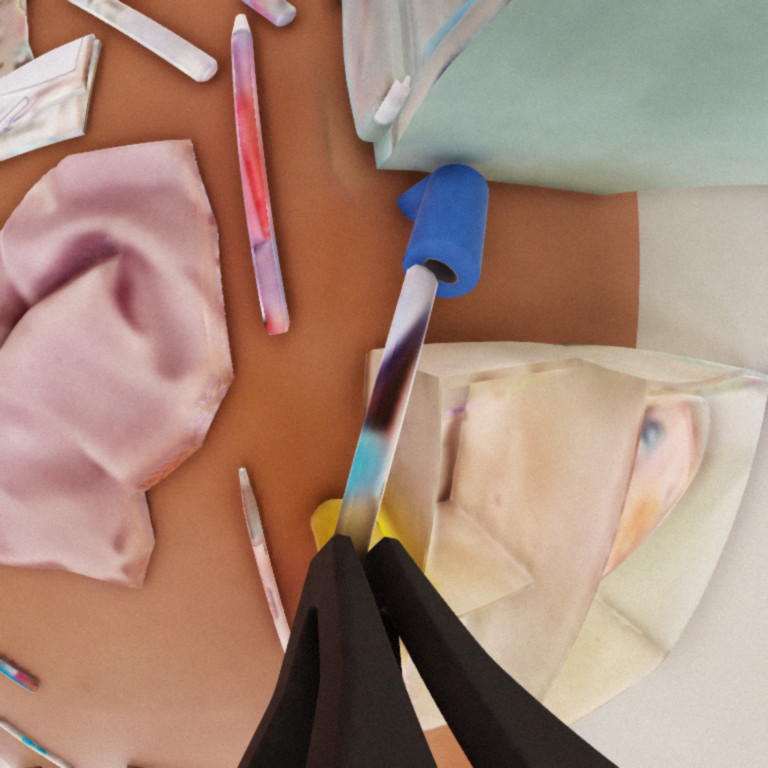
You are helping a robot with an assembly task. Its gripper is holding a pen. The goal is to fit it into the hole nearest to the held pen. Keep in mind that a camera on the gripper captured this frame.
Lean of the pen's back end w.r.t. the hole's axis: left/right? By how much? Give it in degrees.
0.5 degrees left
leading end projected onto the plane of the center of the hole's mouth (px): (425, 266)
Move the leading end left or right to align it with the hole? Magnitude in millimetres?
4.1 mm right
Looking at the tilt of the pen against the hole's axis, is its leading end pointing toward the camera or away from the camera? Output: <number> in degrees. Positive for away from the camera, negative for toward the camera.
-14.8
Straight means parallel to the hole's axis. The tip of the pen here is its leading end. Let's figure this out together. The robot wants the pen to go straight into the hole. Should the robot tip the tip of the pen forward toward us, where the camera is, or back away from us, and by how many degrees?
Back away from us, 14.8 degrees.
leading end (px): (424, 270)
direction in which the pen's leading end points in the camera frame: [0.26, -0.94, 0.22]
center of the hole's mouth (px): (440, 271)
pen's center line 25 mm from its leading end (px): (400, 361)
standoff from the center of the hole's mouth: 1.4 mm
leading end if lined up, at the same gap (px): (439, 275)
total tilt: 14.8 degrees
